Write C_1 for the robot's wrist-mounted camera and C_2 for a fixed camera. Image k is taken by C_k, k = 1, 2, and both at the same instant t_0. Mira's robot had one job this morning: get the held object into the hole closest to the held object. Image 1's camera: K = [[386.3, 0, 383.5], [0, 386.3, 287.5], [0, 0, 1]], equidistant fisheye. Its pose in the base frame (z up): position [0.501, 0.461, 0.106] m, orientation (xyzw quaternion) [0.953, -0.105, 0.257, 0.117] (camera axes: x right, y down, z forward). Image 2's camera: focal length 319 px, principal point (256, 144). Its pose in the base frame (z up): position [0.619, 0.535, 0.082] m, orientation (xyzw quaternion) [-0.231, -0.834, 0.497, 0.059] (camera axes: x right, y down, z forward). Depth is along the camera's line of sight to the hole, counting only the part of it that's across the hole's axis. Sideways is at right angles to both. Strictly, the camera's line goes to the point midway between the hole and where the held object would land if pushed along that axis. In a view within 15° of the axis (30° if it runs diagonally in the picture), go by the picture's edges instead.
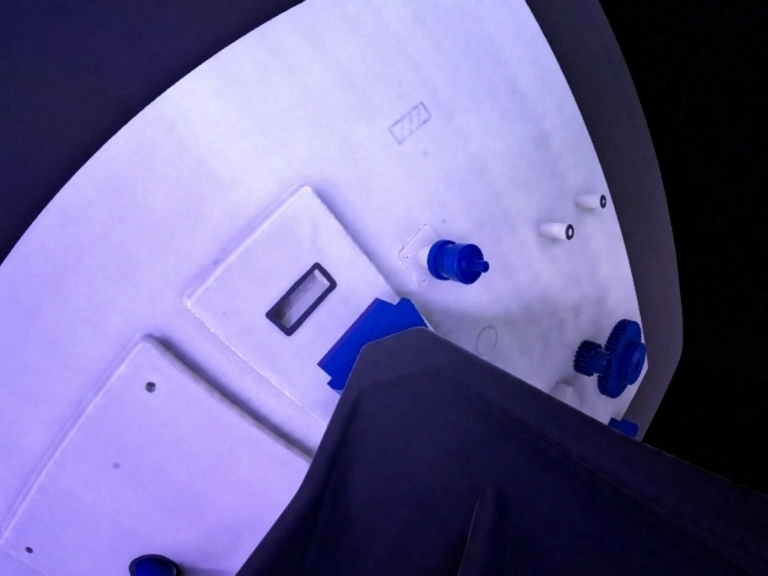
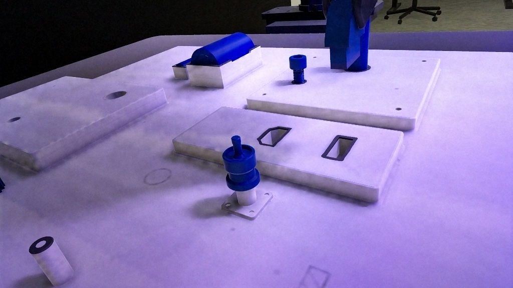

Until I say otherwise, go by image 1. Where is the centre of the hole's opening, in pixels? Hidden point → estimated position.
(302, 299)

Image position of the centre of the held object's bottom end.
(356, 340)

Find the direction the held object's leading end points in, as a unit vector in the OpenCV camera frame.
[-0.53, -0.18, 0.83]

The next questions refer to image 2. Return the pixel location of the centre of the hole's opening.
(339, 147)

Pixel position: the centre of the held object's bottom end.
(345, 62)

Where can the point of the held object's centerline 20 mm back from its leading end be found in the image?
(345, 12)

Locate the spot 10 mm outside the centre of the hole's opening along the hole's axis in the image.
(339, 129)

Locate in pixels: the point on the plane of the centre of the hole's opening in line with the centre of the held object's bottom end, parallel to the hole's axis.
(345, 145)

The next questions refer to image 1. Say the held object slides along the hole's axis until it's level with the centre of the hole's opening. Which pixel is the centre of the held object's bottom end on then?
(293, 300)

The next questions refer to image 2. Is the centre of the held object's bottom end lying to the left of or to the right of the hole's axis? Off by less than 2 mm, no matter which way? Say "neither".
right

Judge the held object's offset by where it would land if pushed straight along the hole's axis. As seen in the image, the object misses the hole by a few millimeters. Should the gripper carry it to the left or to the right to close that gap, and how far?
To the left, 2.5 mm

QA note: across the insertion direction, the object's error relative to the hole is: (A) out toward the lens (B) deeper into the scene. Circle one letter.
B

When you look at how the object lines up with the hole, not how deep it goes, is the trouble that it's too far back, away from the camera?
Yes

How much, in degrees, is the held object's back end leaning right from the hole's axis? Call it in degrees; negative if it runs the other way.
-1

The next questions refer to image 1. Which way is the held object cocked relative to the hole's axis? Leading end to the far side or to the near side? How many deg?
near side, 1°

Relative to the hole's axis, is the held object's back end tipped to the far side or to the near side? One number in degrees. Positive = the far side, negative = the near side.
1
